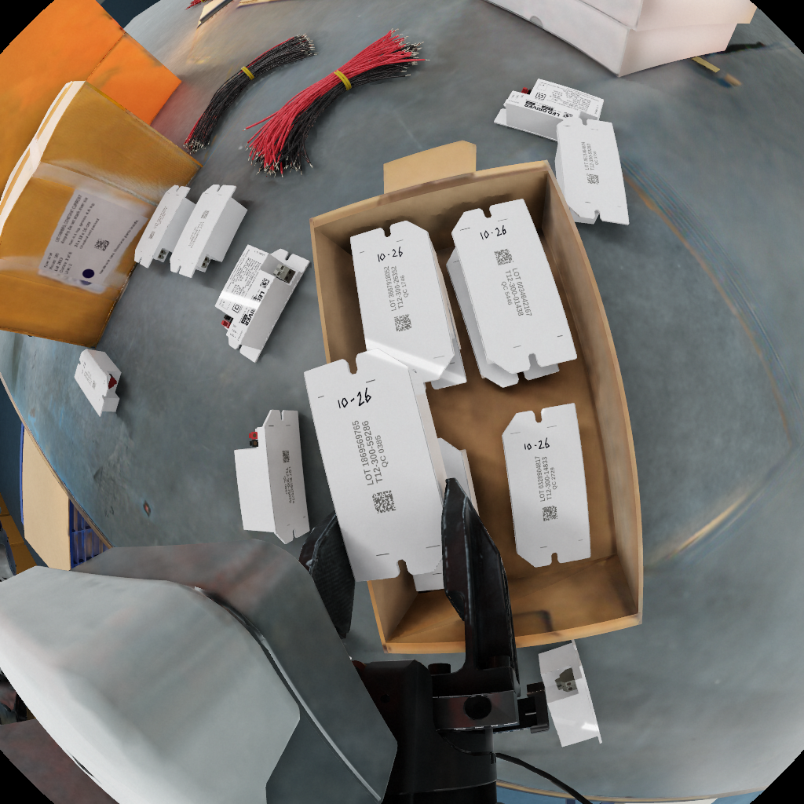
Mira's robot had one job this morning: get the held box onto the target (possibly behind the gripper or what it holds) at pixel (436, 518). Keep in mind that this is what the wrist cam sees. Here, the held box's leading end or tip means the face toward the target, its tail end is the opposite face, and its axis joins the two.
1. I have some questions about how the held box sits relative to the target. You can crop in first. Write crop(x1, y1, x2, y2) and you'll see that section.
crop(190, 280, 610, 700)
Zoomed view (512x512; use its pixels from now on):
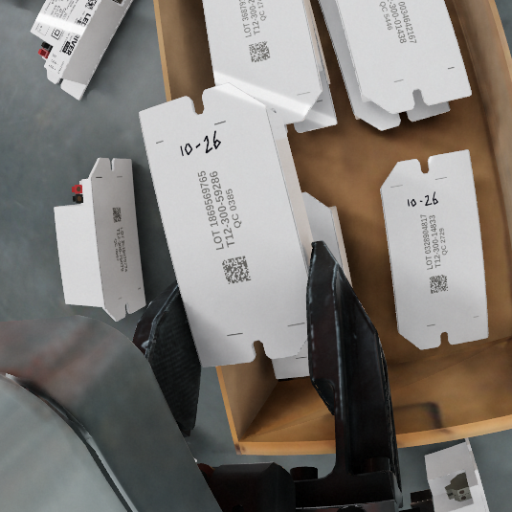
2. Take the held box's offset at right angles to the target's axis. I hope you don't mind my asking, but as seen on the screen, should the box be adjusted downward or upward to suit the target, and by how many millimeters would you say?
Downward, 35 mm
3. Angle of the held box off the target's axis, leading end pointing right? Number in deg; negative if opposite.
-1
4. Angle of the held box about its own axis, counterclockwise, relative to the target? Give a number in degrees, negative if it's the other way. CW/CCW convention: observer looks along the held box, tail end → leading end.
2
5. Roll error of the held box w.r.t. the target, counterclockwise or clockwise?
counterclockwise
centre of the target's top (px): (300, 290)
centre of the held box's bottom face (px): (249, 219)
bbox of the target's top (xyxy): [239, 192, 358, 379]
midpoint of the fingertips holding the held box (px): (250, 260)
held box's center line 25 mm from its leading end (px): (227, 229)
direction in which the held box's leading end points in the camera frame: [0.24, 0.05, 0.97]
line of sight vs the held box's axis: 16°
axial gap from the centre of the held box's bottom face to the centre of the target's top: 3.9 cm
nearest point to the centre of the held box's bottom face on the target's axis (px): (283, 319)
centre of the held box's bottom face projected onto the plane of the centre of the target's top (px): (274, 209)
